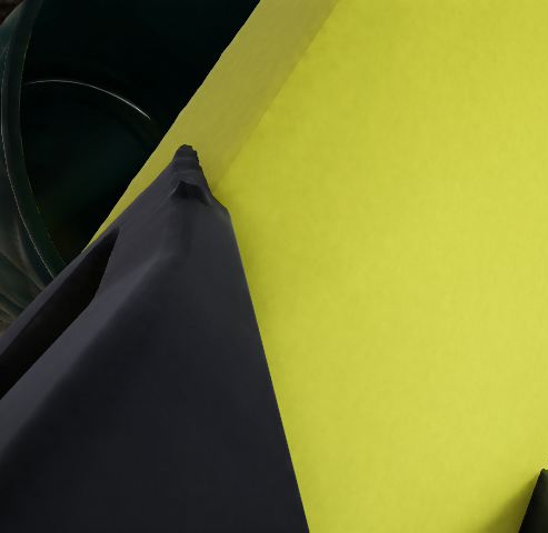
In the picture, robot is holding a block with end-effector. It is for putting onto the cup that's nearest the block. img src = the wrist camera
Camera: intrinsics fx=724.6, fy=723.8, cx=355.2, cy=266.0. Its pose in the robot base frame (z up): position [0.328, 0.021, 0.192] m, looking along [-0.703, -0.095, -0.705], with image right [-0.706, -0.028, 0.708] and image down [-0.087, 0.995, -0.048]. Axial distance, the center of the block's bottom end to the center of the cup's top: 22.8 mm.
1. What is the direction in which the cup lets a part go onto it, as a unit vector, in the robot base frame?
[0.00, 0.00, -1.00]
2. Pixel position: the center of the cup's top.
(255, 144)
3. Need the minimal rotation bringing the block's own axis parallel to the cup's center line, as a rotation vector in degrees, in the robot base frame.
[4, -5, 0]
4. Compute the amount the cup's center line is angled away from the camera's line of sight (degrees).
39°
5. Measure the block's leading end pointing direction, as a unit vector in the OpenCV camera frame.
[-0.64, -0.02, 0.77]
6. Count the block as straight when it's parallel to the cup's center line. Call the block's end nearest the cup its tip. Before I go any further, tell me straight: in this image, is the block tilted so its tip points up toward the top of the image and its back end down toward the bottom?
Yes
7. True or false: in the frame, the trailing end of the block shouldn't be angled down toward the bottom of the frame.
True
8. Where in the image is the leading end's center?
(346, 244)
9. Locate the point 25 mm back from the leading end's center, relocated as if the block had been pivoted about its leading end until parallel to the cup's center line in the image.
(472, 231)
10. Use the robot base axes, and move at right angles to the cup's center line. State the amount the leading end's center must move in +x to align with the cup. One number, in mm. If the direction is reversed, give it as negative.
2.0
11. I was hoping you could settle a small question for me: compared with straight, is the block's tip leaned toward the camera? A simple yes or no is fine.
No
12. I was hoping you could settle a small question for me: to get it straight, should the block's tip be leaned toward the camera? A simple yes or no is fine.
Yes
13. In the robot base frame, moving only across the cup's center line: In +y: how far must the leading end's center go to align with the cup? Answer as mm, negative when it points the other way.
-20.0
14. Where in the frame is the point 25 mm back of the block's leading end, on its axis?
(461, 242)
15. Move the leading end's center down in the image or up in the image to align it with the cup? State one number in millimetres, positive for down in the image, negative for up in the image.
-19.7
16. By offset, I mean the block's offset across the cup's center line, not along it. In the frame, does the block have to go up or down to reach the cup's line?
It has to go up in the frame.
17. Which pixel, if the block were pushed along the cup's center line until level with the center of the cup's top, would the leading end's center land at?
(260, 252)
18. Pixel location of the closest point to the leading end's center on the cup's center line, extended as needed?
(341, 121)
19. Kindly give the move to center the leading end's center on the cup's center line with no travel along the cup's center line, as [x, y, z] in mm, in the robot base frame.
[2.0, -20.0, 0.0]
